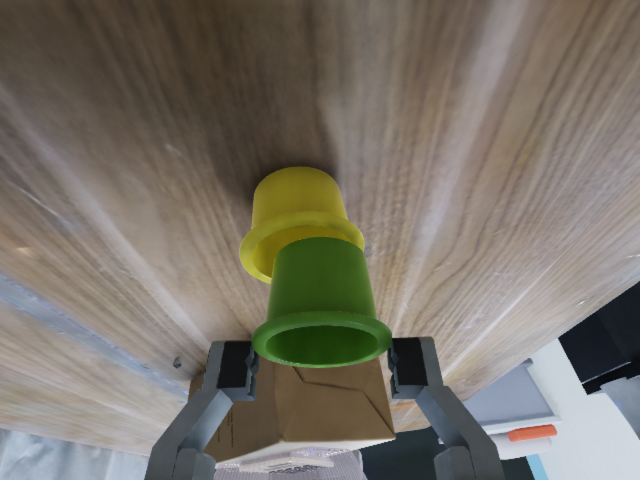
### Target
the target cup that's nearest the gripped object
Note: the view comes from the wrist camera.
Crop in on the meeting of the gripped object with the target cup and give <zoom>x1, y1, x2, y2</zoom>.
<zoom>200, 190, 420, 410</zoom>
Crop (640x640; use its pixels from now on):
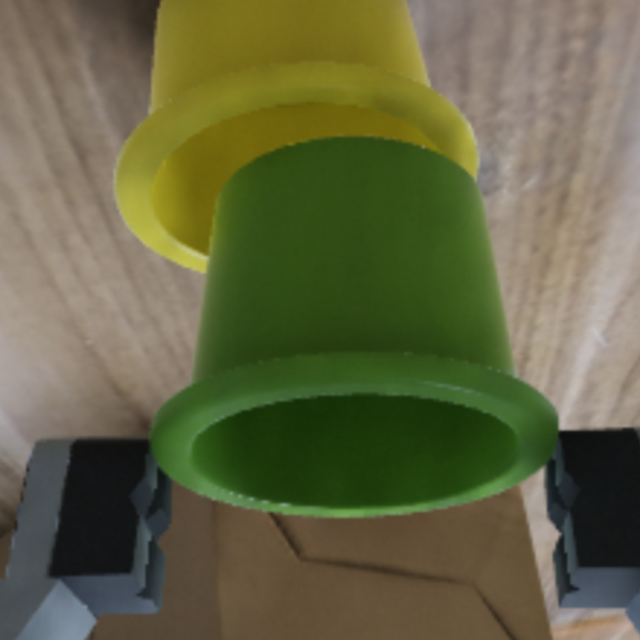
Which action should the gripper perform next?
Swing the gripped object's rear end 5 degrees to the right, pivoting on its leading end. Move the gripped object 7.0 mm to the left and 2.7 mm further from the camera. Then guide it straight in.
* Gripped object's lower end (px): (349, 213)
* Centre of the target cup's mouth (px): (300, 196)
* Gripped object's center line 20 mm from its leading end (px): (352, 339)
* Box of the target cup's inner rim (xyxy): [153, 107, 446, 269]
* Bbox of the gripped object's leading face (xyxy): [215, 133, 483, 278]
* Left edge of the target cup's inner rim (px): (152, 214)
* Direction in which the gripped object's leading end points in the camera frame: [-0.02, -0.81, 0.59]
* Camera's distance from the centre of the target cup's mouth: 15.5 cm
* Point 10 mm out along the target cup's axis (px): (306, 254)
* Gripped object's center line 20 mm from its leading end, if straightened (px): (366, 338)
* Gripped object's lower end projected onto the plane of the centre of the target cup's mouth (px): (345, 181)
